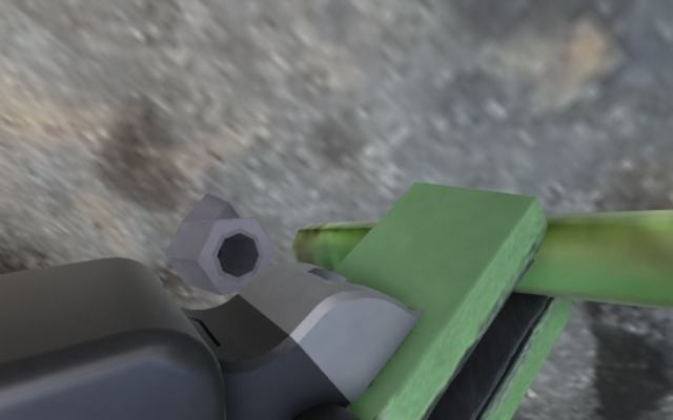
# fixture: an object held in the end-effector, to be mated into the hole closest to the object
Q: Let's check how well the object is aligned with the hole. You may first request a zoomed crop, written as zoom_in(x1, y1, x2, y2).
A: zoom_in(140, 130, 380, 370)
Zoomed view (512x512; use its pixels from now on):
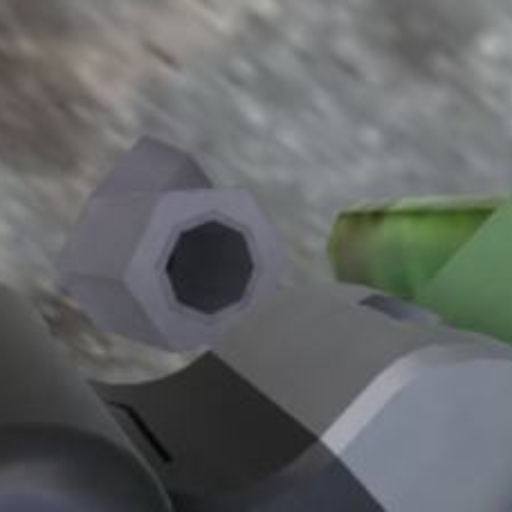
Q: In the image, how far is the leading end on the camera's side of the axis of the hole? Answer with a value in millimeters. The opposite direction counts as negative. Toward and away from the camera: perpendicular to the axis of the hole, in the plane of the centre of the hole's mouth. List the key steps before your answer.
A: Leading end at (359, 249), hole at (211, 267)
Gap along the axis ≈ 35.0 mm
Pushed straight in, it lands at (234, 243)
Its miss has a component of 20.5 px further from the camera
Scale that way ≈ 5.76 px/mm
Offset = 20.5 / 5.76 = 3.6 mm
So: -3.6
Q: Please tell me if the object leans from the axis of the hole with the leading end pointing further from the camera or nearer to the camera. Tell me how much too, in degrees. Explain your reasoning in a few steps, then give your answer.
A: If it were straight, the object would be seen about 35° from end-on
It's seen about 40° from end-on
Its back end leans 40 - 35 = 5° further from the camera, so its leading end points nearer to the camera
So: 5° nearer
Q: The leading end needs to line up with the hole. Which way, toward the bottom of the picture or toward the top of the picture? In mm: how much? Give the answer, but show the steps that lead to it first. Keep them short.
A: Leading end at (359, 249), hole at (211, 267)
Gap along the axis ≈ 35.0 mm
Pushed straight in, it lands at (234, 243)
Its miss has a component of 25.8 px toward the top of the picture
Scale that way ≈ 6.28 px/mm
Offset = 25.8 / 6.28 = 4.1 mm
So: 4.1 mm down
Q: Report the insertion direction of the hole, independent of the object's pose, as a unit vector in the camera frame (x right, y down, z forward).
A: [-0.64, 0.05, 0.77]
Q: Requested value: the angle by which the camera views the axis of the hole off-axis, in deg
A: 25
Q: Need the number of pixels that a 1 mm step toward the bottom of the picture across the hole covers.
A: 6.4
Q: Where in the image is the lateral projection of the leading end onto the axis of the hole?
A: (333, 280)
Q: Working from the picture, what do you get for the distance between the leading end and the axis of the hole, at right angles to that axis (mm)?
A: 5.4
